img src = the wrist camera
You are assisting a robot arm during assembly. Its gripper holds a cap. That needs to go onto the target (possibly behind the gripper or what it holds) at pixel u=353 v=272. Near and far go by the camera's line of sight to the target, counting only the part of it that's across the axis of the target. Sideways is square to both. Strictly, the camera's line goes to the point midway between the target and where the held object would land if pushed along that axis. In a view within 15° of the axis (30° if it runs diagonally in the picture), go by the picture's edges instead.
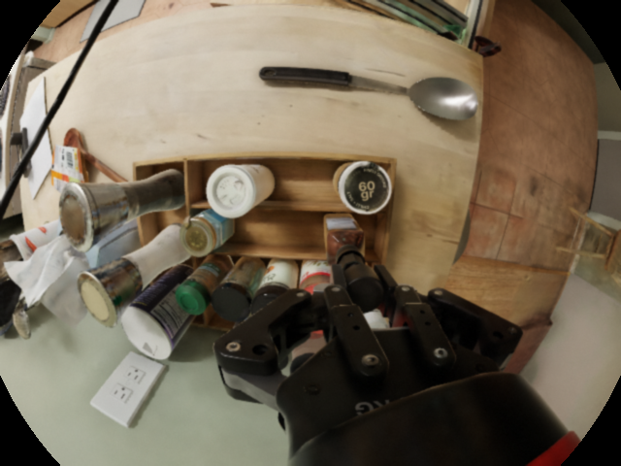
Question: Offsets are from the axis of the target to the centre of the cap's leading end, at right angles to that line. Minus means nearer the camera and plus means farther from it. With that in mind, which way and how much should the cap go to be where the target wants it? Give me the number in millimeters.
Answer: +7.9 mm

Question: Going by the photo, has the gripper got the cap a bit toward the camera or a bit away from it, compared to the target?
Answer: A bit toward the camera, 7.9 mm.
